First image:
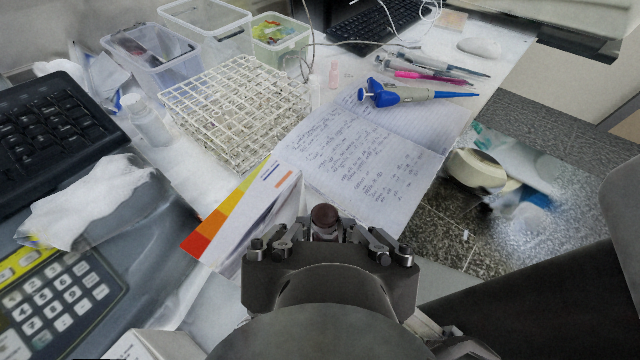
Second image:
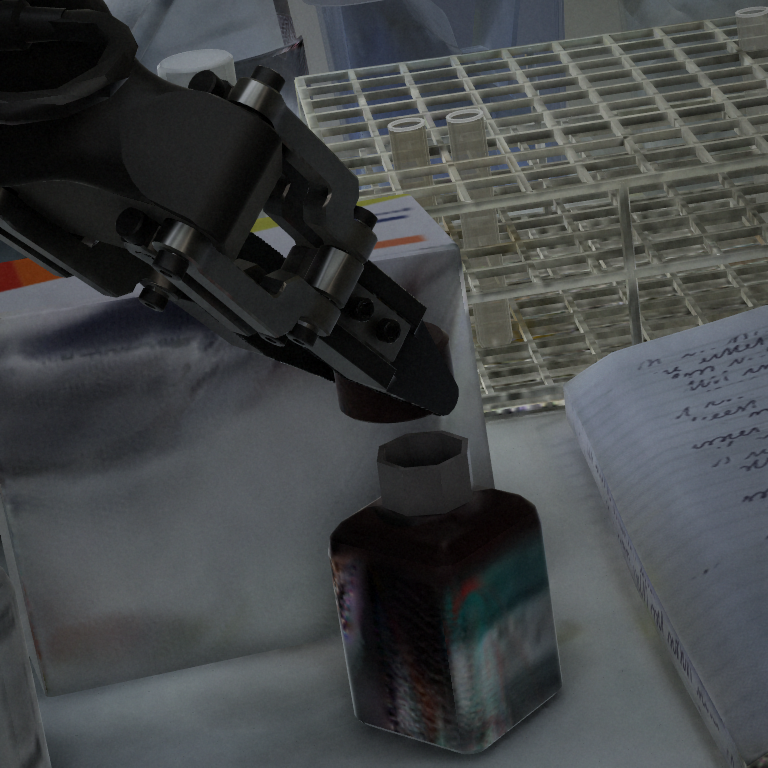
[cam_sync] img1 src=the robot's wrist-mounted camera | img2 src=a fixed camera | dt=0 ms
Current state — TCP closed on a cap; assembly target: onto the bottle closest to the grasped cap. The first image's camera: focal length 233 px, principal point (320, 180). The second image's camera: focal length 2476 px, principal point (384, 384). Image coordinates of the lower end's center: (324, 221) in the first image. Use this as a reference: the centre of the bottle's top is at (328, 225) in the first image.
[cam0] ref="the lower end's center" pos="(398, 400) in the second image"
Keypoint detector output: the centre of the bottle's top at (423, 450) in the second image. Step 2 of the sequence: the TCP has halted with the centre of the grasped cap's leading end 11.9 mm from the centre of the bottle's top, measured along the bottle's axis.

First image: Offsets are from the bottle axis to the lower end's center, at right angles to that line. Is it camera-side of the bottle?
Yes.

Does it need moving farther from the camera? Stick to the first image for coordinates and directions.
Yes.

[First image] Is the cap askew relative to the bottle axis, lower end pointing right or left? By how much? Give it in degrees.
0.0 deg

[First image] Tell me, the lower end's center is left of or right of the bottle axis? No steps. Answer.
left

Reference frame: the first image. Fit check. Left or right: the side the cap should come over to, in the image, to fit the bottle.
Right
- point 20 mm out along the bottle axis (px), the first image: (329, 216)
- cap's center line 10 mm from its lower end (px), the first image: (324, 217)
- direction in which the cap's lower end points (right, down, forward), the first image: [-0.02, 0.57, 0.82]
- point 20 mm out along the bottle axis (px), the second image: (413, 370)
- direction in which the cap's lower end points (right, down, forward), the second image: [0.12, 0.92, 0.38]
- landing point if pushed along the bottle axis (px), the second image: (404, 447)
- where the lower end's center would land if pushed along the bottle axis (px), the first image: (323, 226)
